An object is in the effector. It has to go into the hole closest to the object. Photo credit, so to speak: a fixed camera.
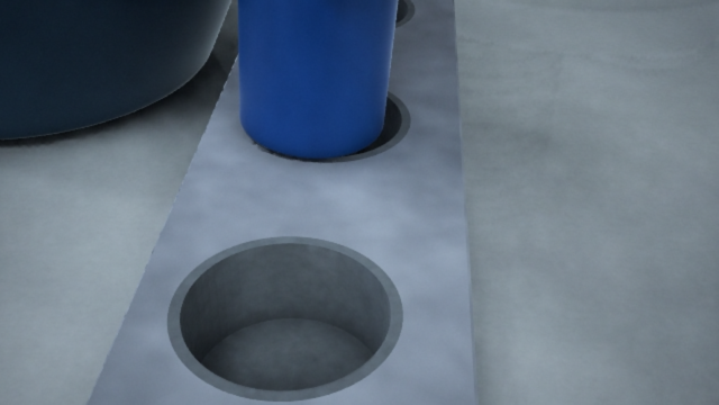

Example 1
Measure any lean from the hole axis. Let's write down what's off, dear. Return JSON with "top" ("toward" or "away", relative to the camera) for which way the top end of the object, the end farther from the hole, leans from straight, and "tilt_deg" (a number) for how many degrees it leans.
{"top": "toward", "tilt_deg": 2}

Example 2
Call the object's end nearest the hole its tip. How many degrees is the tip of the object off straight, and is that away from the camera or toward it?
2°, away from the camera

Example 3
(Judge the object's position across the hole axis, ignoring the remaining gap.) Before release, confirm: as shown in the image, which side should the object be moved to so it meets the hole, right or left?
Right

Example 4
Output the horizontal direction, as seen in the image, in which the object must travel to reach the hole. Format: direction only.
right

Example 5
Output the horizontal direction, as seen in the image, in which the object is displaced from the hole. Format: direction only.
left

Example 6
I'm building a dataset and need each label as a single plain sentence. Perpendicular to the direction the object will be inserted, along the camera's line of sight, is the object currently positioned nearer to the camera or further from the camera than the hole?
It is positioned nearer to the camera.

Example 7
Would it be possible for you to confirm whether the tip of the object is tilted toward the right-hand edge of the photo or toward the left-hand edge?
It is tilted toward the left-hand edge.
